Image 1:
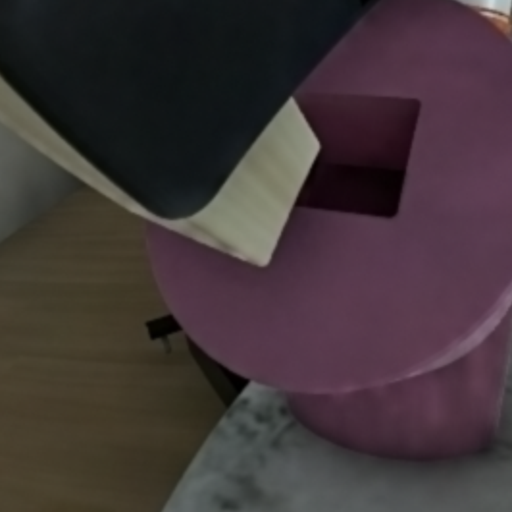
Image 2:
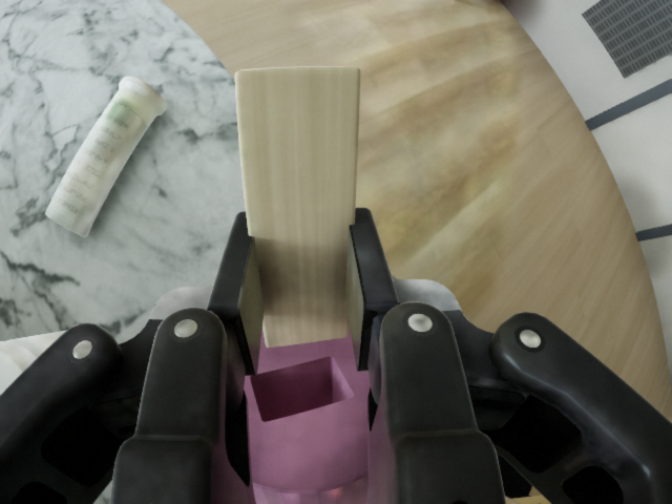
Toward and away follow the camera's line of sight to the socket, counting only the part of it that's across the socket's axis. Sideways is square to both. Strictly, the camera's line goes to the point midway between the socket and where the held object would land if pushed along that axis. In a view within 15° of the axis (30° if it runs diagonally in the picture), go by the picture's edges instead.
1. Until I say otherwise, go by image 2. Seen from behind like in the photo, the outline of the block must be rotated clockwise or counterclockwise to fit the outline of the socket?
counterclockwise
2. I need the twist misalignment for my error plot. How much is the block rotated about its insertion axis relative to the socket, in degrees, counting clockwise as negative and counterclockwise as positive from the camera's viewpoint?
-9.2°
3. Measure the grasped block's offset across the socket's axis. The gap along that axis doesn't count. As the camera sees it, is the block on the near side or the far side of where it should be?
the far side
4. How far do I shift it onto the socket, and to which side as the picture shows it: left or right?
3 mm to the left
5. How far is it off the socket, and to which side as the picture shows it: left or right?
3 mm to the right
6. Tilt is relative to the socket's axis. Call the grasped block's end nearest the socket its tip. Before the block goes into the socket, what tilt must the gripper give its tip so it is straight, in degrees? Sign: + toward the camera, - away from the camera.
+3.9°
